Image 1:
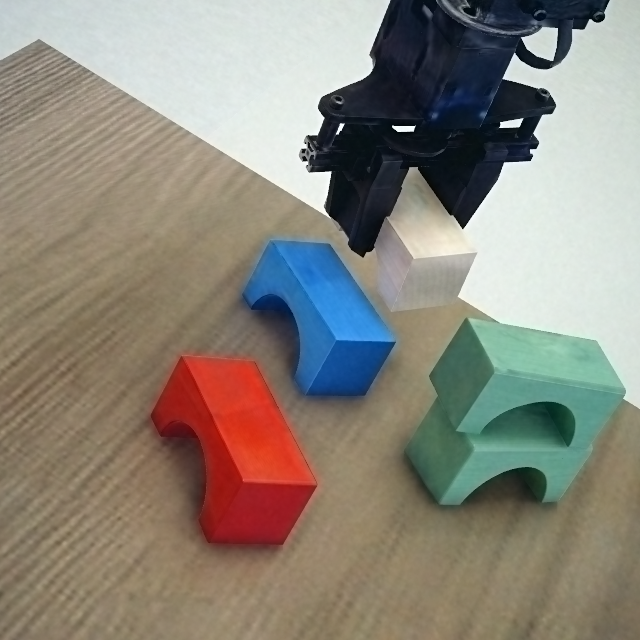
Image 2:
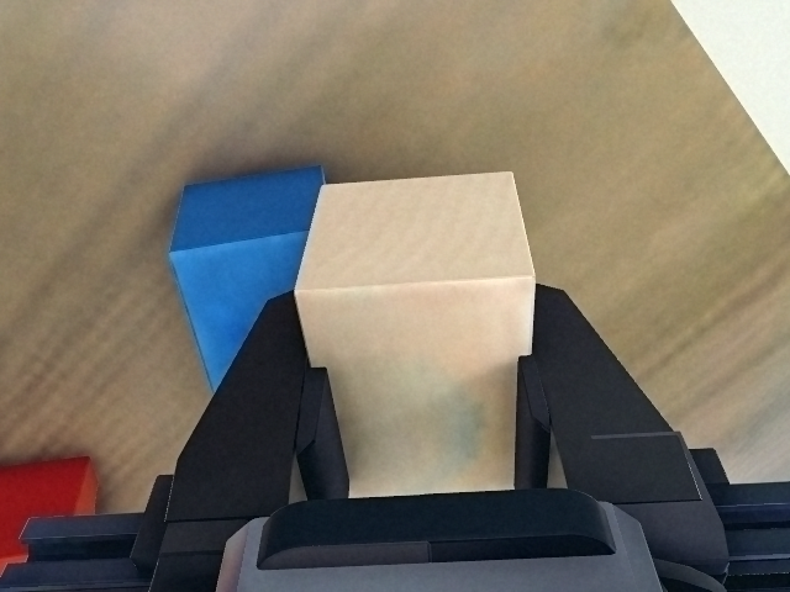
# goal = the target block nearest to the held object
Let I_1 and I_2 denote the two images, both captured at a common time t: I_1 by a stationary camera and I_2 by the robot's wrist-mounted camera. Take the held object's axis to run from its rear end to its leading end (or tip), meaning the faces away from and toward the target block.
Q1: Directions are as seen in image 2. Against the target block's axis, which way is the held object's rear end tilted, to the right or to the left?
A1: Left
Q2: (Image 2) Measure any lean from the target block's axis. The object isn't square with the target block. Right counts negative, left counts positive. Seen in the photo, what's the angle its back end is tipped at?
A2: 11°
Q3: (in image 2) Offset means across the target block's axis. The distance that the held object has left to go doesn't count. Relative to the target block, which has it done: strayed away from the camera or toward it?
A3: toward
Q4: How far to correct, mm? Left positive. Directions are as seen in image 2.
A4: 28.9 mm
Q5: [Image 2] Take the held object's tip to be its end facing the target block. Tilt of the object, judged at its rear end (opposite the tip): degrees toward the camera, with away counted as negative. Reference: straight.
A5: -3°
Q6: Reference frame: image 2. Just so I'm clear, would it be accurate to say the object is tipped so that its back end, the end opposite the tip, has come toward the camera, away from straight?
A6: No
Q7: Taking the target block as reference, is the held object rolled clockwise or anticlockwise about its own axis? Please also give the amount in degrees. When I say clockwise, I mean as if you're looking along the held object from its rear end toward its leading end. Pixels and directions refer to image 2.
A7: 0°
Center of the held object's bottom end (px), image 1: (388, 254)
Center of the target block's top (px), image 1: (332, 289)
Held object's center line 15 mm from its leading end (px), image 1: (400, 226)
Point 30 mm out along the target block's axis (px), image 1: (366, 228)
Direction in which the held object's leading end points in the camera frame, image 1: [-0.28, 0.71, 0.65]
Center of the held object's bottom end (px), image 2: (427, 326)
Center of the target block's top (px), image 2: (281, 367)
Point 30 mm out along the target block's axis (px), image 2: (286, 482)
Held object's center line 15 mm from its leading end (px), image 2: (429, 384)
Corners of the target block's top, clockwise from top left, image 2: (165, 251), (335, 225), (370, 455), (238, 479)
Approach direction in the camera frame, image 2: [-0.16, -0.55, 0.82]
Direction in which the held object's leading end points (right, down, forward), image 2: [0.02, -0.61, 0.79]
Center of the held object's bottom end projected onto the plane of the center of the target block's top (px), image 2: (417, 297)
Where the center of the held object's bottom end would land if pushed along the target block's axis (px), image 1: (377, 273)
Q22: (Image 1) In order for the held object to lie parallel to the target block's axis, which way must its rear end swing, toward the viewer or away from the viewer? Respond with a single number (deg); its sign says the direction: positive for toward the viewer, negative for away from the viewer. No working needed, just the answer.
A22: -10
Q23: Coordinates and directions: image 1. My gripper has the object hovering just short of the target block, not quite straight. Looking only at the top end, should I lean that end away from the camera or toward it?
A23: Away from the camera.
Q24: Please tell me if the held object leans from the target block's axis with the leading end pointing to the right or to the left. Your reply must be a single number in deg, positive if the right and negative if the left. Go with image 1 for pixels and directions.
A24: 6
